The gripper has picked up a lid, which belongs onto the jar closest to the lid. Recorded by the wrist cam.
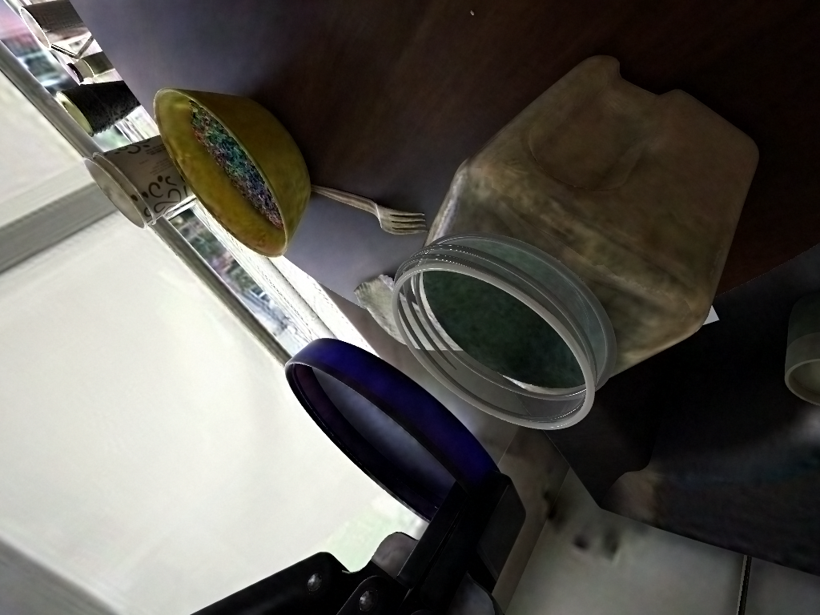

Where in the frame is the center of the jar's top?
(477, 355)
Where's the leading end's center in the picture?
(399, 429)
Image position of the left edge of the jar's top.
(390, 292)
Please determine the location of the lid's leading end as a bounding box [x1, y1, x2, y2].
[309, 335, 513, 515]
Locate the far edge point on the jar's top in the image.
(449, 391)
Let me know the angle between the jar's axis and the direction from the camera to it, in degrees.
59°
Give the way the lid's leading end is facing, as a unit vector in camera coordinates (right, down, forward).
[0.60, -0.63, 0.50]
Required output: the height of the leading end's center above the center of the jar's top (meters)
0.033 m
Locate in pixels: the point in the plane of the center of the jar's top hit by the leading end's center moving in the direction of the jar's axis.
(444, 369)
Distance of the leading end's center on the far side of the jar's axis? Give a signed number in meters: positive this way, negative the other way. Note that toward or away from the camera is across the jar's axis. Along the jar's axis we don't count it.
0.027
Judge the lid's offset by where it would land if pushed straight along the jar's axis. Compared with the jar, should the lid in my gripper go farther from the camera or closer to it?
It should go closer to the camera.
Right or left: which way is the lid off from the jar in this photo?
It's off to the left.
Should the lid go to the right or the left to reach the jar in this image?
The right
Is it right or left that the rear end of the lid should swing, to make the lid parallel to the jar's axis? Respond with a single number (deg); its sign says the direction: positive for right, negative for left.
1
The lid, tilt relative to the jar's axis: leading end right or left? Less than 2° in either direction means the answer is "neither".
neither
